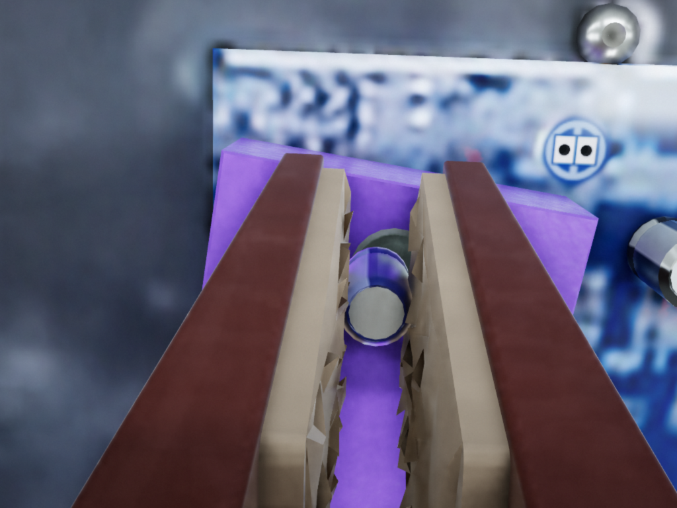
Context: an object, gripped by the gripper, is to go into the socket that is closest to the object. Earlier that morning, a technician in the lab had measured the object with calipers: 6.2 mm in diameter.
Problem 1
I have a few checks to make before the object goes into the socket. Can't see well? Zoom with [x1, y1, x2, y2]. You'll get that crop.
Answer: [270, 160, 470, 360]
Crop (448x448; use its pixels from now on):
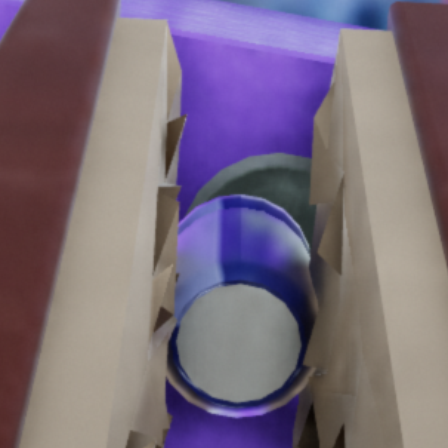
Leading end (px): (238, 261)
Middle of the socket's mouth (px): (276, 248)
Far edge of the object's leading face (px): (245, 330)
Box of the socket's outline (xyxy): [192, 165, 360, 328]
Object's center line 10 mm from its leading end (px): (238, 336)
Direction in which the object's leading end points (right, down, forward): [0.05, -0.25, 0.97]
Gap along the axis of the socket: 1.3 mm
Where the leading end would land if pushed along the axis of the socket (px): (237, 253)
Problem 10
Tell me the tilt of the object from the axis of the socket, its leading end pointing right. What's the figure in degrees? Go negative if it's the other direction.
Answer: 1
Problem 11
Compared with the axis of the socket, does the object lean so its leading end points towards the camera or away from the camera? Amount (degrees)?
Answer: Towards, 1°
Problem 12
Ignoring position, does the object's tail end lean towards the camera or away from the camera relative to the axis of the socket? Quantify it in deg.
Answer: Away, 1°
